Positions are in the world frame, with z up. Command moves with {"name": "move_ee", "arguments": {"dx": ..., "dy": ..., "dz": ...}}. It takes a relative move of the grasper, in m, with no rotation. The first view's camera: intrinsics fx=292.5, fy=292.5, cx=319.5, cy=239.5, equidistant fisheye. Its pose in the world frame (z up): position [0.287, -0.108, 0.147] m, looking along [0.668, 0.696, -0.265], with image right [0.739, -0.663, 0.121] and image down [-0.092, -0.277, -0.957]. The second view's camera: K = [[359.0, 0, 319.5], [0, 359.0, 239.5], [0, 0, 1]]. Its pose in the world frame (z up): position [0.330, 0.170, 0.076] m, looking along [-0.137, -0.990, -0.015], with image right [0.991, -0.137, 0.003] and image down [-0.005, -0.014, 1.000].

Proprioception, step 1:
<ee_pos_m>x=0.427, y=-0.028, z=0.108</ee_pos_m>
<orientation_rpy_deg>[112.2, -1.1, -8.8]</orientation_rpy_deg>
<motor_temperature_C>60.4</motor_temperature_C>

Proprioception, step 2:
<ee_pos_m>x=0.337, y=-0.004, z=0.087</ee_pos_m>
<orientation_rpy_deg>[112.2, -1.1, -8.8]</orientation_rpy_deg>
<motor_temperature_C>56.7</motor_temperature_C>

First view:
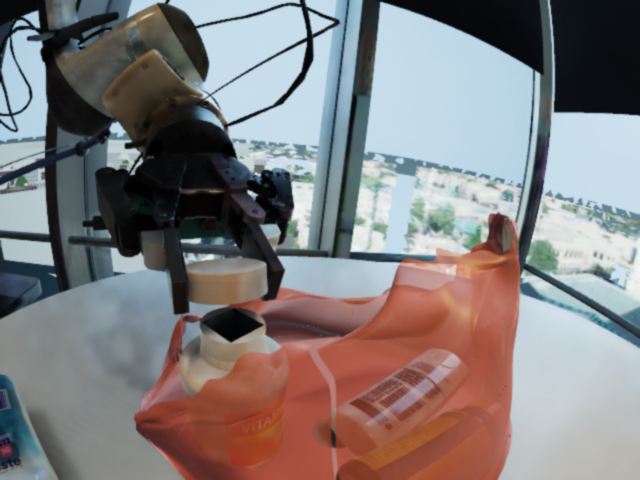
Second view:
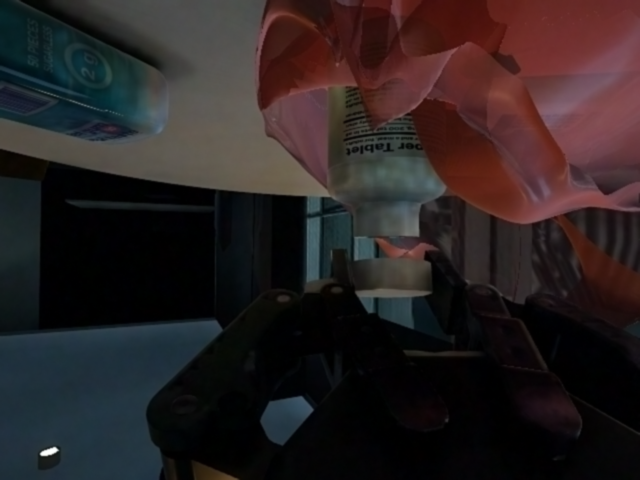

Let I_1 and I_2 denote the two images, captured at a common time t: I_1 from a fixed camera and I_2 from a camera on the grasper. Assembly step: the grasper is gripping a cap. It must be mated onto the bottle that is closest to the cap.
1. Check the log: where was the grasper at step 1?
x=0.427, y=-0.028, z=0.108
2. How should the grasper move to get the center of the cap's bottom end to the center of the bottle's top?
{"name": "move_ee", "arguments": {"dx": 0.000, "dy": -0.007, "dz": -0.013}}
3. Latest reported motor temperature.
56.7 C
